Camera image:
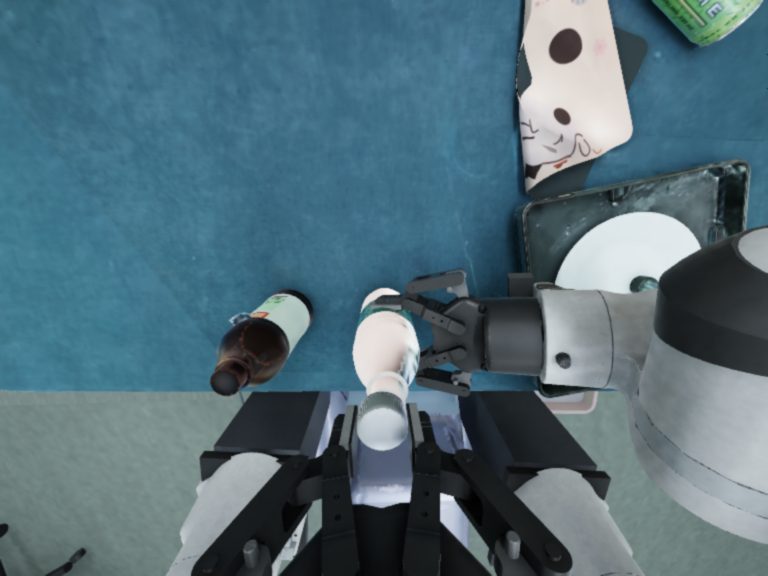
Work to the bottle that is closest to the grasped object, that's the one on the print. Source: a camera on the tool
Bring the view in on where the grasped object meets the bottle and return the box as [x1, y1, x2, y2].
[320, 360, 420, 460]
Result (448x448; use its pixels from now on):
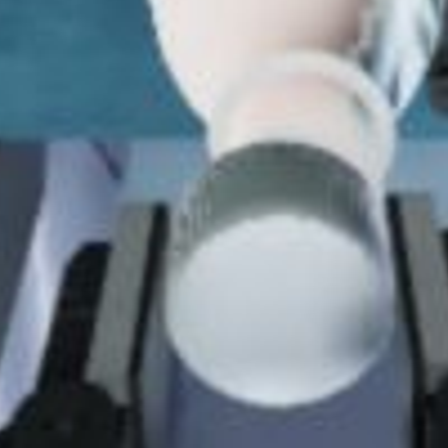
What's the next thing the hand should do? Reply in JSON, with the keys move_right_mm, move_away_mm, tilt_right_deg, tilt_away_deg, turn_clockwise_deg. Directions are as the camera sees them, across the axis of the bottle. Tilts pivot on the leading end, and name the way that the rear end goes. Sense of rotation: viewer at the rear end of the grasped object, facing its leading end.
{"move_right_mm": 3.9, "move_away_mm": 0.4, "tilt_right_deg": 0, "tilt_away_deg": 1, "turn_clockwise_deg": 0}
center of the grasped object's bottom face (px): (279,234)
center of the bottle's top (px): (303,193)
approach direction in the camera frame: [-0.01, -0.24, 0.97]
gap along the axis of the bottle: 10.6 mm
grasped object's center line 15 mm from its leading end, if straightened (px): (279,302)
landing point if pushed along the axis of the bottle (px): (279,191)
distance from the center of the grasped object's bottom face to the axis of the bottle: 3.9 mm
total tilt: 1 degree
